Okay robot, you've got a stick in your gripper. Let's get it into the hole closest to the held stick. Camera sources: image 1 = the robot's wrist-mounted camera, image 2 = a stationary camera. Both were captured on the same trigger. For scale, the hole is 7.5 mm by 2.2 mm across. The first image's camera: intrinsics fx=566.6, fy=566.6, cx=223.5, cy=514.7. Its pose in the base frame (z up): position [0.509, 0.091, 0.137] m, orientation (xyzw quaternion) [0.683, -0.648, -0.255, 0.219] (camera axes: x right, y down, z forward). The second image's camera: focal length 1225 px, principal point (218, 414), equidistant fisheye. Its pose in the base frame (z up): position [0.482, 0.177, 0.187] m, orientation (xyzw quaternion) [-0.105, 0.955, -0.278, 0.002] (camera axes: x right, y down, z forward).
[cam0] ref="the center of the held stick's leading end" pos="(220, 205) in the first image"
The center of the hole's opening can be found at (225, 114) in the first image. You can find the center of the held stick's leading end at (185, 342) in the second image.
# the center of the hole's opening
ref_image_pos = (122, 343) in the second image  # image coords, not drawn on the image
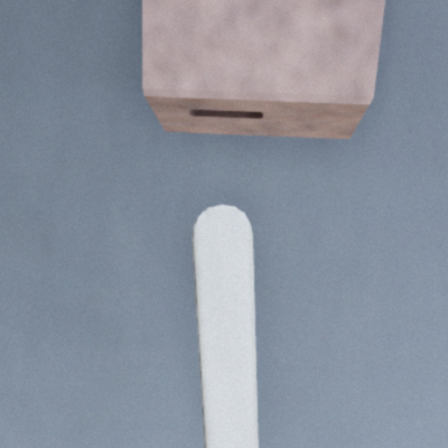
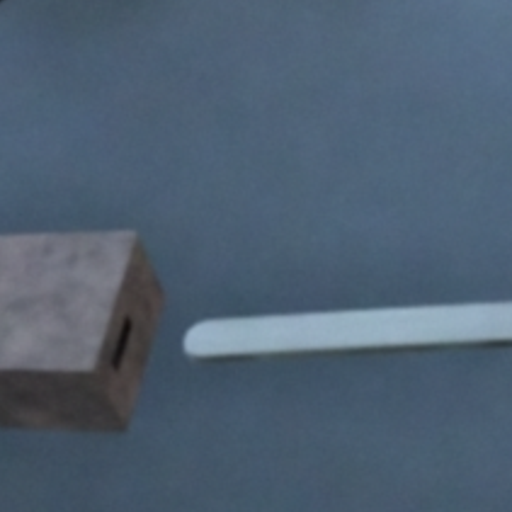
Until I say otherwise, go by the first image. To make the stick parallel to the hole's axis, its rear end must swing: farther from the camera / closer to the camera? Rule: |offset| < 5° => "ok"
ok
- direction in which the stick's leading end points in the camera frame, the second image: [-0.97, 0.04, 0.26]
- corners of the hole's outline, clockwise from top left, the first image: (187, 109), (263, 112), (263, 118), (190, 115)
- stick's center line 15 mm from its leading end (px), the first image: (227, 353)
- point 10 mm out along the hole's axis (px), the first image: (221, 225)

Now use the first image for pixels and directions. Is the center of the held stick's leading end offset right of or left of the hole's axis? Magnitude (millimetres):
0.1 mm left
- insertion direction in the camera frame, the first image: [0.05, -0.93, -0.37]

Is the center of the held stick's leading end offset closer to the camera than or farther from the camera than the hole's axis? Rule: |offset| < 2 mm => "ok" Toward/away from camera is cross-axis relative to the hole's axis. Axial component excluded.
ok
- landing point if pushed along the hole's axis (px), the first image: (224, 112)
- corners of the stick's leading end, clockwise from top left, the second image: (187, 322), (190, 331), (182, 363), (179, 354)
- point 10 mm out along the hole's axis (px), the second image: (201, 344)
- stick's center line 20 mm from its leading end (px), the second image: (355, 332)
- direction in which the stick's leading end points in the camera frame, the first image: [-0.05, -0.93, -0.37]
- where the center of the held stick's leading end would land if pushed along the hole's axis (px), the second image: (120, 342)

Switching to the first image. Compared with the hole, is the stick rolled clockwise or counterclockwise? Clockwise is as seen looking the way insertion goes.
clockwise
